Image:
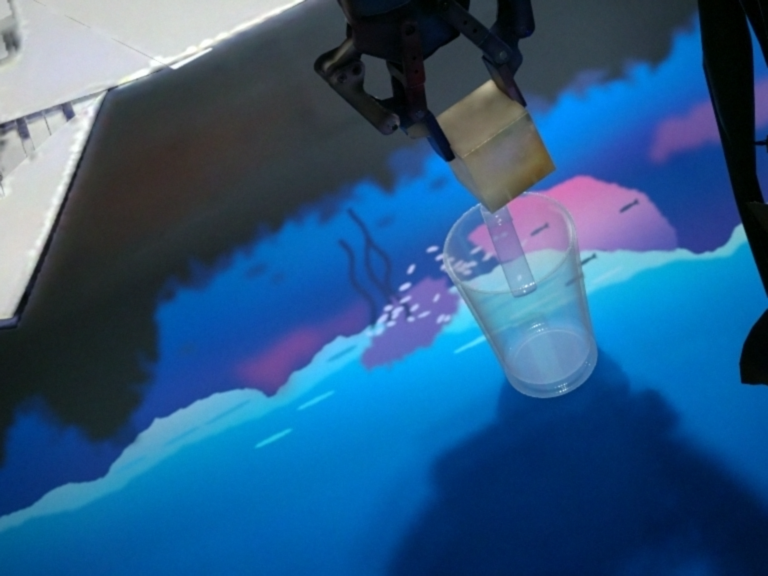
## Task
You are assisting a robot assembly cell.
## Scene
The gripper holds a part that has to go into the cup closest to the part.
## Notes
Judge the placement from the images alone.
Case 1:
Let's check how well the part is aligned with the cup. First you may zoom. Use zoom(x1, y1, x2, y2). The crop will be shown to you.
zoom(370, 30, 700, 360)
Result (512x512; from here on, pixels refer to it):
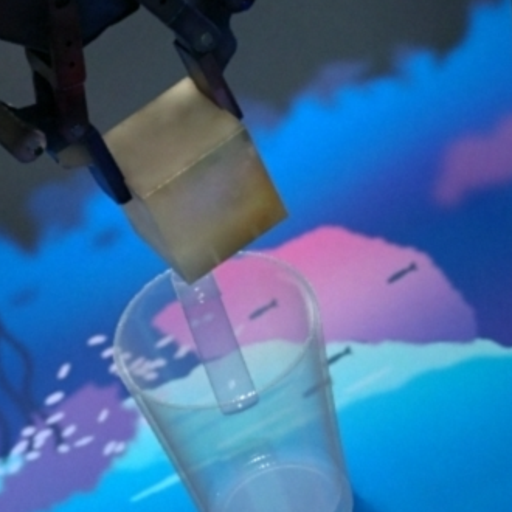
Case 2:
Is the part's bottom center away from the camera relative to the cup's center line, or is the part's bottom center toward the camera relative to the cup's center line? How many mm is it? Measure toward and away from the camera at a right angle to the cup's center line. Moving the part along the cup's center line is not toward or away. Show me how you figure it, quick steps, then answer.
Bottom at [211, 224], cup at [214, 327]
Gap along the axis ≈ 64.4 mm
Pushed straight in, it lands at [247, 329]
Its miss has a component of 12.4 px toward the camera
Scale that way ≈ 1.66 px/mm
Offset = 12.4 / 1.66 = 7.5 mm
=> toward, 7.5 mm
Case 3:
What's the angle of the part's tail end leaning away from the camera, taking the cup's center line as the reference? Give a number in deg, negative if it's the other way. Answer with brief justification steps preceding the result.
If it were straight, the part would be seen about 47° from end-on
It's seen about 53° from end-on
Its tail end leans 53 - 47 = 6° away from the camera, so its bottom points toward the camera
=> 6
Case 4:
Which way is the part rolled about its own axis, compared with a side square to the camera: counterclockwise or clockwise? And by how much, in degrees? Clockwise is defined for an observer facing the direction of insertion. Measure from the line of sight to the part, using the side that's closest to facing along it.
counterclockwise, 12 degrees
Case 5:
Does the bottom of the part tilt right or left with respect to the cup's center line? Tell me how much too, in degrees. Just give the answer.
right, 6 degrees
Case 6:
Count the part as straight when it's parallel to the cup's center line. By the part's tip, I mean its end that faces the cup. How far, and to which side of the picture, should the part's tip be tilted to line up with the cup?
6° to the left
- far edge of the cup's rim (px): [191, 261]
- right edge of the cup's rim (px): [310, 293]
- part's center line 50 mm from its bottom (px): [165, 136]
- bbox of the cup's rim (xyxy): [118, 254, 313, 403]
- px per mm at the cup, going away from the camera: 1.7
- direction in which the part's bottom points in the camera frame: [0.40, 0.67, 0.62]
